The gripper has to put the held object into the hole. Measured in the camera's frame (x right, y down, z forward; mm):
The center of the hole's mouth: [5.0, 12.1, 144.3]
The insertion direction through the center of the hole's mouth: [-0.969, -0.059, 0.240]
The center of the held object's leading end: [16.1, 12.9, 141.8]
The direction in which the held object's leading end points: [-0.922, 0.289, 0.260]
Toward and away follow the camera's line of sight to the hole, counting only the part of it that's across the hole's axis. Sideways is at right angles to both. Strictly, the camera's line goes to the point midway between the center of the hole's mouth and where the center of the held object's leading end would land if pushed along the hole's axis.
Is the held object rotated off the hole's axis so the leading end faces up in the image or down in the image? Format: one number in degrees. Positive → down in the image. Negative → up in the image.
19.9
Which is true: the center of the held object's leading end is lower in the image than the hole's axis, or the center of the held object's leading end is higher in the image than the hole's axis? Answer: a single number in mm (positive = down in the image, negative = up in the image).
0.1
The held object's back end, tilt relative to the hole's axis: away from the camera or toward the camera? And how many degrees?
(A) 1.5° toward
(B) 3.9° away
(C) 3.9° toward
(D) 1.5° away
C
